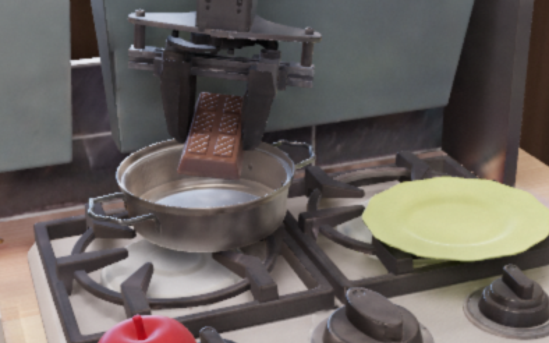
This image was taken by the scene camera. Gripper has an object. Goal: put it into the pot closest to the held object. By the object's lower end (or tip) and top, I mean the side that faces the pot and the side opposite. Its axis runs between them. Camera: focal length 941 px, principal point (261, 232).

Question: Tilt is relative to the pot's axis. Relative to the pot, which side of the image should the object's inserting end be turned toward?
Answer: Right
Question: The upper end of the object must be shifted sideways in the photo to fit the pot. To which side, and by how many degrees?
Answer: Left, 3.5°
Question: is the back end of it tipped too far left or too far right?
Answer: right
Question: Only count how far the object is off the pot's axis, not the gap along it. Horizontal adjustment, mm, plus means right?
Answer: -6.5 mm
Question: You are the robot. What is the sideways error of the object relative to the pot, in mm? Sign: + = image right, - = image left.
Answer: +6.5 mm
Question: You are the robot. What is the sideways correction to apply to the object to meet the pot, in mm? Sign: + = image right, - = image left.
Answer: -6.5 mm
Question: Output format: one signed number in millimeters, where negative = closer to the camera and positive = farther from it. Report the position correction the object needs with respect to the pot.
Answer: -9.4
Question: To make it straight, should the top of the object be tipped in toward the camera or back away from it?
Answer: It should be tipped 13.2 degrees back away from the camera.
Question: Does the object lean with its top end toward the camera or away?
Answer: toward
